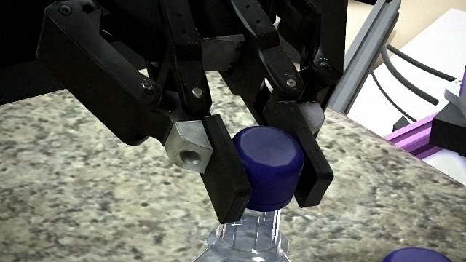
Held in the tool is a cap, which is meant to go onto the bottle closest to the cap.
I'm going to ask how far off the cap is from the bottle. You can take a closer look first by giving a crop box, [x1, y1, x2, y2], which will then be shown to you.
[200, 120, 320, 240]
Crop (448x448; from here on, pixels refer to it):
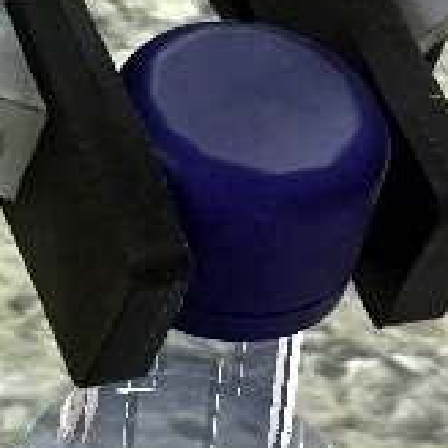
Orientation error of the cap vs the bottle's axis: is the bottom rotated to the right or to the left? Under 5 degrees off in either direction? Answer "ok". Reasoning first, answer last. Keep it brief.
Bottom at [213, 244]
20 mm back along its center line: [256, 104]
If it were straight, that would be at [231, 74]
The difference has a component of 28.0 px to the right
At about 9.84 px/mm, that's 28.0 / 9.84 = 2.8 mm
Its top leans asin(2.8 / 20) = 8° that way, so its bottom points to the left
Answer: left
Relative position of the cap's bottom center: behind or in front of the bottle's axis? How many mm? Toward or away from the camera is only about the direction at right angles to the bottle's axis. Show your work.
Bottom at [213, 244], bottle at [195, 301]
Gap along the axis ≈ 6.2 mm
Pushed straight on, it lands at [207, 296]
Its miss has a component of 6.6 px away from the viewer
Scale that way ≈ 4.69 px/mm
Offset = 6.6 / 4.69 = 1.4 mm
Answer: behind, 1.4 mm
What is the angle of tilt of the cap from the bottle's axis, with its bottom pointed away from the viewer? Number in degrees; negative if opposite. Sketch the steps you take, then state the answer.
If it were straight, the cap would be seen about 61° from end-on
It's seen about 48° from end-on
Its top leans 61 - 48 = 13° toward the viewer, so its bottom points away from the viewer
Answer: 13
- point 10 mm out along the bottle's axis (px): [204, 217]
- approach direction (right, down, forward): [-0.09, 0.89, 0.45]
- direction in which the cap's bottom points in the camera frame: [-0.21, 0.74, 0.64]
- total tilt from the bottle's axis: 16 degrees
